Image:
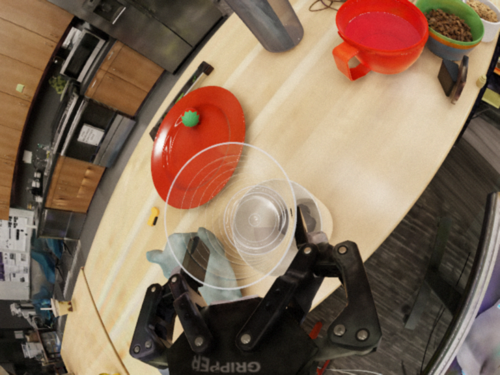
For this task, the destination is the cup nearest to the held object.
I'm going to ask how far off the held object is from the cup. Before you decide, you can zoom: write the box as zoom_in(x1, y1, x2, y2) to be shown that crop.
zoom_in(170, 110, 360, 300)
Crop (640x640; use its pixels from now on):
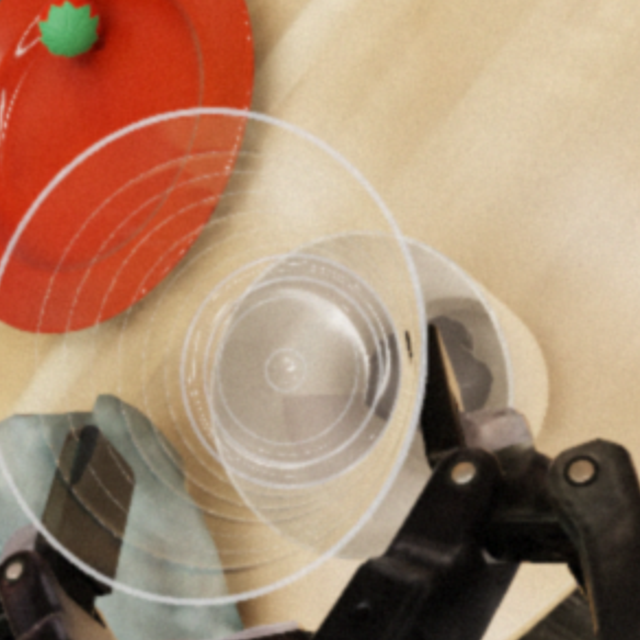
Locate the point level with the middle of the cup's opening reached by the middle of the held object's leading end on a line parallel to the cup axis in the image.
(329,373)
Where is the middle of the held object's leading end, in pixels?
(290,371)
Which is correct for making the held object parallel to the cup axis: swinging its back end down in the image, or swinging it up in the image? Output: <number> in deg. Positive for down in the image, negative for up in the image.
2
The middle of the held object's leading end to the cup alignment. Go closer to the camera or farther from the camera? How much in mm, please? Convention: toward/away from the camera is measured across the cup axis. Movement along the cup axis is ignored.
Closer, 5.9 mm
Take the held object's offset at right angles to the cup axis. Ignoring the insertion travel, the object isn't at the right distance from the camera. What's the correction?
Bring it closer to the camera.
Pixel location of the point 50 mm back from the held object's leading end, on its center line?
(207,356)
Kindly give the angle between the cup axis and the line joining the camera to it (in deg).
24°
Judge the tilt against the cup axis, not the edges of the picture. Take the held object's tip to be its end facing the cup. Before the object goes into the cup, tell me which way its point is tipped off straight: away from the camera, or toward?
Away
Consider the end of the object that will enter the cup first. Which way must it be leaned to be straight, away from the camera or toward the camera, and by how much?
Toward the camera, 8°
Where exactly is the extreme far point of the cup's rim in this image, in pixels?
(212,392)
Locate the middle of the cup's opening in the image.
(348,394)
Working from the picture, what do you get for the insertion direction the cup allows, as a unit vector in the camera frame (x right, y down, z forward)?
[0.50, 0.15, 0.86]
